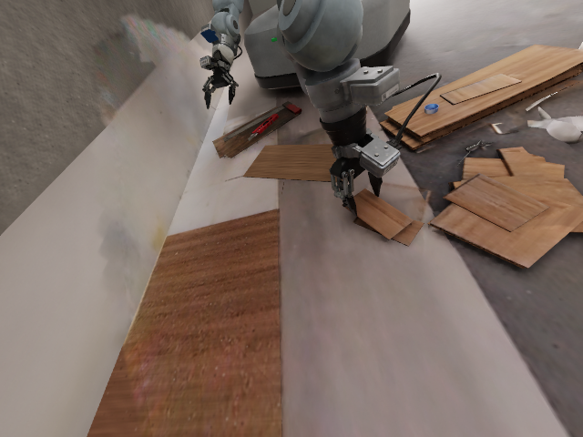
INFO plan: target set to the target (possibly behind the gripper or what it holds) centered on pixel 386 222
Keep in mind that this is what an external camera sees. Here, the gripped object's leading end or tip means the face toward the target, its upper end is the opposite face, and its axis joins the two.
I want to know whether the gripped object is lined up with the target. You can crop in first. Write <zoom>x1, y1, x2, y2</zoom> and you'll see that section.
<zoom>310, 140, 470, 300</zoom>
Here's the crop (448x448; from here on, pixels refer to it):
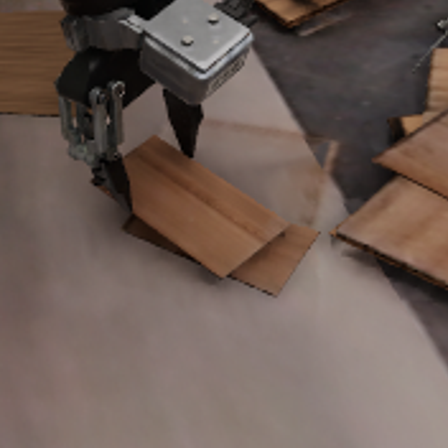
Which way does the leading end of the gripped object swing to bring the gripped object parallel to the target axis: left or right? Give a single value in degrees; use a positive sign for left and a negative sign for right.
-9
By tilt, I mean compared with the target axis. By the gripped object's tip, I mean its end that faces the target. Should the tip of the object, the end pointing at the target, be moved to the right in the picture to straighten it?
Yes
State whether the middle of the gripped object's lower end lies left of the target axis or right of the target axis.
left
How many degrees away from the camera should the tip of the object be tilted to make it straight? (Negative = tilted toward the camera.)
-7°
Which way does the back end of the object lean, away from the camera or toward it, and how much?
Toward the camera, 7 degrees.
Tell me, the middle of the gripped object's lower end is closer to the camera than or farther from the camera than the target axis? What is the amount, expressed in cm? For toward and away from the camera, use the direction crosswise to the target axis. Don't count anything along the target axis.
Hard to tell from this view: probably between 0.50 cm farther and 1.50 cm farther. I'd look again from closer, or from another side.
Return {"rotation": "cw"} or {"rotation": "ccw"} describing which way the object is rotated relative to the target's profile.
{"rotation": "cw"}
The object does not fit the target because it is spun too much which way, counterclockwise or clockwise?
clockwise
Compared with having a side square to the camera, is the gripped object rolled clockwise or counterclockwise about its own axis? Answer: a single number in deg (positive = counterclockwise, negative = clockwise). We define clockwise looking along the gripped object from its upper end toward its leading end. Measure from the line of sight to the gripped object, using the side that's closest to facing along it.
-28
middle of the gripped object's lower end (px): [185, 202]
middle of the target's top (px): [214, 230]
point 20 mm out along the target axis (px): [213, 212]
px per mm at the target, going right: 1.5
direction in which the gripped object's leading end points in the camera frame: [0.16, 0.52, 0.84]
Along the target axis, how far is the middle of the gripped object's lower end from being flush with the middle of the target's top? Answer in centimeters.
Unclear from this far: probably 0.00 to 5.00 cm. A closer look would settle it.
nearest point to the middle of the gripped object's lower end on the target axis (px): [213, 213]
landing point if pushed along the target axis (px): [186, 219]
